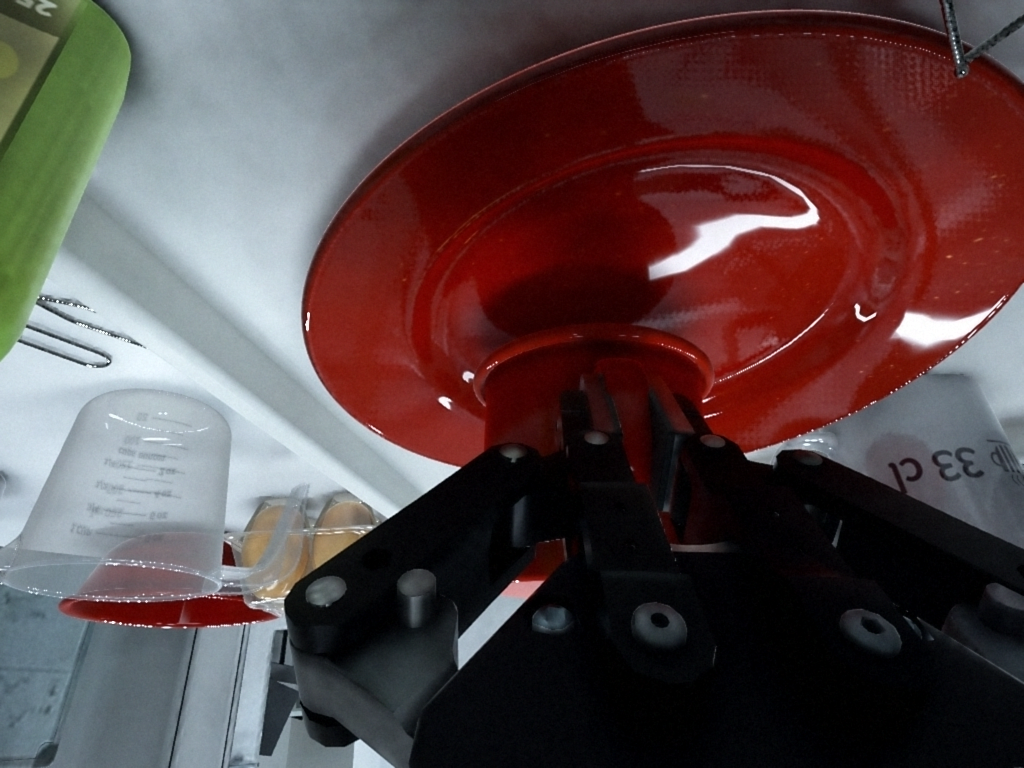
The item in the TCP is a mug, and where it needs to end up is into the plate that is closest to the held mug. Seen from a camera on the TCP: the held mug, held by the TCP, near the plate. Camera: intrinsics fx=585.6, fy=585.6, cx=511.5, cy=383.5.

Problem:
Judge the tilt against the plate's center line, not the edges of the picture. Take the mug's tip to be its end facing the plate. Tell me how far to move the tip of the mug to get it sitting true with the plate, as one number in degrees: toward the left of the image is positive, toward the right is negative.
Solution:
6°

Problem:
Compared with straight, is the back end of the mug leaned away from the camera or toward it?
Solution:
Away from the camera

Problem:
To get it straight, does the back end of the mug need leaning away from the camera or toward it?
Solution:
Toward the camera

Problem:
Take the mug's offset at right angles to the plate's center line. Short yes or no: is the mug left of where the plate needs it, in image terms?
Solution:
Yes

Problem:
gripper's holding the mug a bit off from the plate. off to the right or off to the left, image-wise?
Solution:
to the left

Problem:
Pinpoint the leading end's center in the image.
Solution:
(590, 378)

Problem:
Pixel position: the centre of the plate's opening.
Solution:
(656, 357)

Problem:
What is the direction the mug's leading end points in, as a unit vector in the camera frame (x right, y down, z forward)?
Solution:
[0.03, -0.91, 0.41]

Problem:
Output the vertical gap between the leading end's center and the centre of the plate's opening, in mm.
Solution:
5.3 mm

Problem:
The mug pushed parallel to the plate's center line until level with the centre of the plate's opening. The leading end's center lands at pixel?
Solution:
(589, 366)
